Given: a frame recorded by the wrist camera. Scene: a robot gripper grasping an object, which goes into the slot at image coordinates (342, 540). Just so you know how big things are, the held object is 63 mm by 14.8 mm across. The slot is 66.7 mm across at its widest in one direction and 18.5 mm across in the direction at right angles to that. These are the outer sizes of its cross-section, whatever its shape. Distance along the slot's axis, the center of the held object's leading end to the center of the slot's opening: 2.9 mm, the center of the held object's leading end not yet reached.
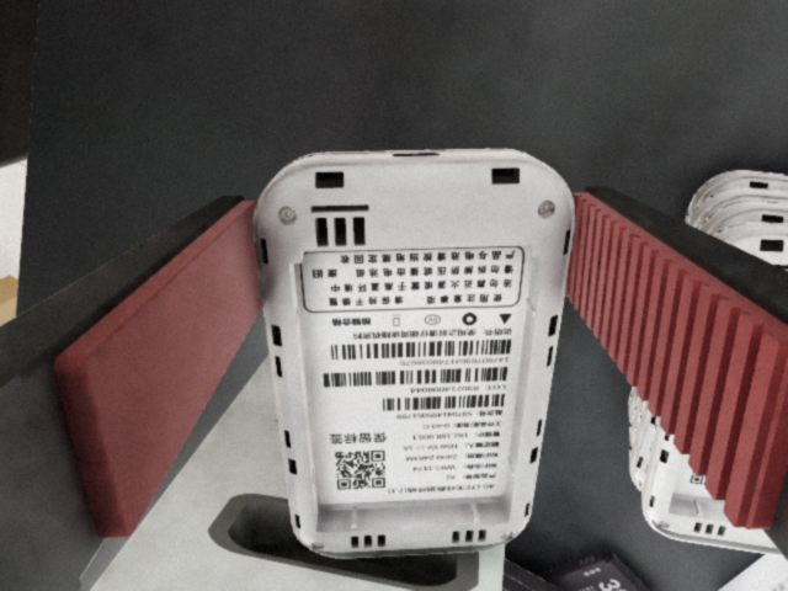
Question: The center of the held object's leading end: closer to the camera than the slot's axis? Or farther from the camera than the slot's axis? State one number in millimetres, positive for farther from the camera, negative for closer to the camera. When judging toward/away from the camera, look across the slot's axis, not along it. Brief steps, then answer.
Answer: Leading end at (410, 542), slot at (342, 540)
Gap along the axis ≈ 2.9 mm
Pushed straight in, it lands at (410, 549)
Its miss has a component of 10.7 px closer to the camera
Scale that way ≈ 2.96 px/mm
Offset = 10.7 / 2.96 = 3.6 mm
=> -3.6
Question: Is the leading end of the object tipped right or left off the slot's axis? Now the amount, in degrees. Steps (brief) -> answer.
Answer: Leading end at (410, 542)
50 mm back along its center line: (412, 400)
If it were straight, that would be at (414, 397)
The difference has a component of 2.3 px left
At about 4.18 px/mm, that's 2.3 / 4.18 = 0.6 mm
Its tail end leans asin(0.6 / 50) = 1° that way, so its leading end points right
=> right, 1°
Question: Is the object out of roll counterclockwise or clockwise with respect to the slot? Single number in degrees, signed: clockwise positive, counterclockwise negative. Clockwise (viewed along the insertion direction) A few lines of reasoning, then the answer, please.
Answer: Across its leading end, its midline runs from (326, 546) to (493, 537)
Matched to the slot, that would run from (330, 526) to (495, 558)
So it's rolled about 16° counterclockwise
=> -16
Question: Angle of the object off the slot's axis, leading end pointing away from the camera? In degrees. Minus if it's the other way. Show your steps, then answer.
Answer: Leading end at (410, 542)
50 mm back along its center line: (412, 400)
If it were straight, that would be at (414, 397)
The difference has a component of 2.8 px closer to the camera
At about 2.61 px/mm, that's 2.8 / 2.61 = 1.1 mm
Its tail end leans asin(1.1 / 50) = 1° that way, so its leading end points farther from the camera
=> 1
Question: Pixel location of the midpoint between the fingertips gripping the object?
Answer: (413, 241)
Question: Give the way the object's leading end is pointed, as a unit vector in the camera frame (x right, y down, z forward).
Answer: [0.01, 0.88, 0.48]
